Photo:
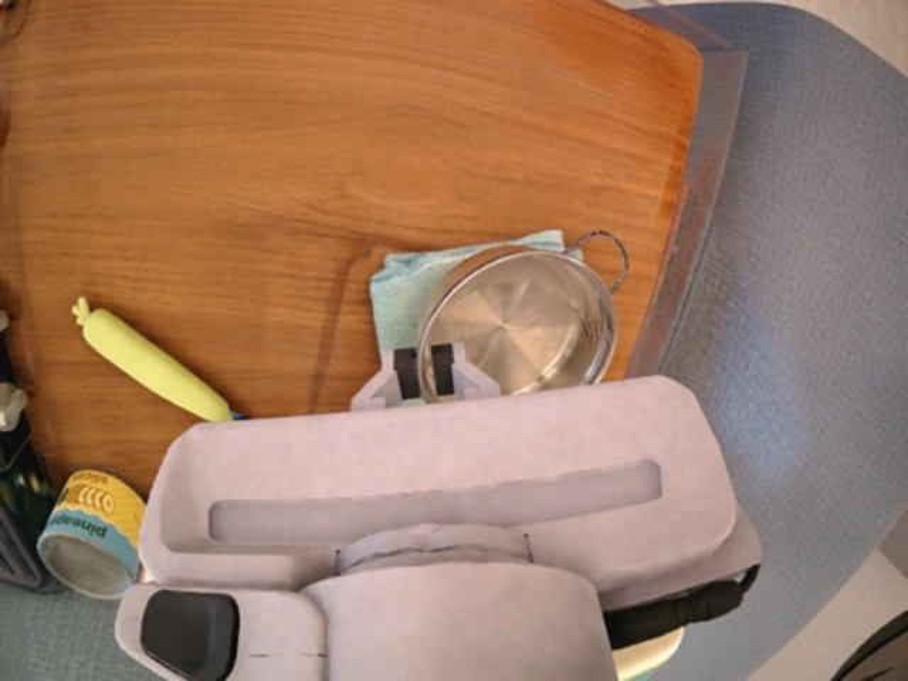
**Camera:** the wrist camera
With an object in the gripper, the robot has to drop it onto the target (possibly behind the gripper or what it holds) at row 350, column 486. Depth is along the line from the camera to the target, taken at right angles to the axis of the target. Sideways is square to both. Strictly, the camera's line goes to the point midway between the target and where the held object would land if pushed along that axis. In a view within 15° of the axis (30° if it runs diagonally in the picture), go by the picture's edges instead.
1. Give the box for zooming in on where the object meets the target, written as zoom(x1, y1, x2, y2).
zoom(160, 100, 610, 550)
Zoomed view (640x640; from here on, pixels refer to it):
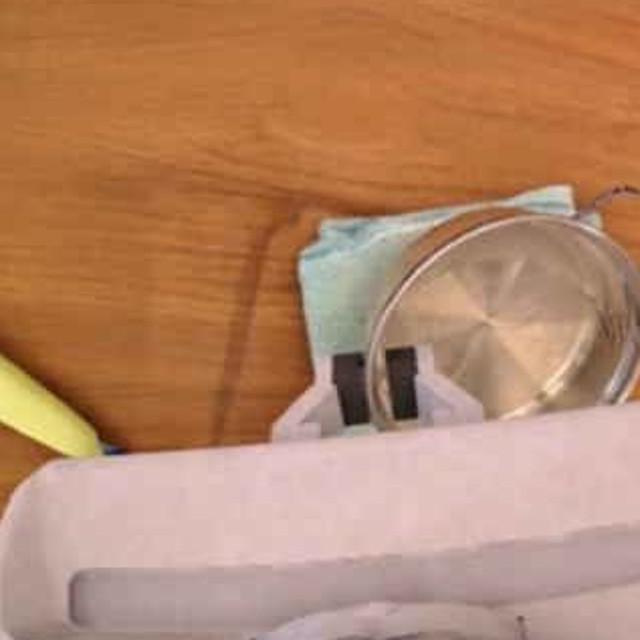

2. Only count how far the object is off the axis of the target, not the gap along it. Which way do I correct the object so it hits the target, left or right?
left
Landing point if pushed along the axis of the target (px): (481, 317)
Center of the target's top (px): (464, 356)
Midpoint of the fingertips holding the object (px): (376, 363)

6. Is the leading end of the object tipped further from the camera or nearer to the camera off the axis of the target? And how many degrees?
1.0° nearer
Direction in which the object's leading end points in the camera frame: [-0.25, -0.46, 0.85]
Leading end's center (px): (486, 323)
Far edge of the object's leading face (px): (539, 395)
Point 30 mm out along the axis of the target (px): (492, 396)
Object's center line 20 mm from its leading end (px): (506, 349)

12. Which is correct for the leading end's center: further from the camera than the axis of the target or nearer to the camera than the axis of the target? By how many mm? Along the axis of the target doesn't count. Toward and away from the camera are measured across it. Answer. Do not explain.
9.0 mm nearer

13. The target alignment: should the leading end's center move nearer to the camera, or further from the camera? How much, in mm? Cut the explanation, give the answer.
9.0 mm further

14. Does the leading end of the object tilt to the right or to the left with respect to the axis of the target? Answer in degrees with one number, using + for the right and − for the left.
1.0
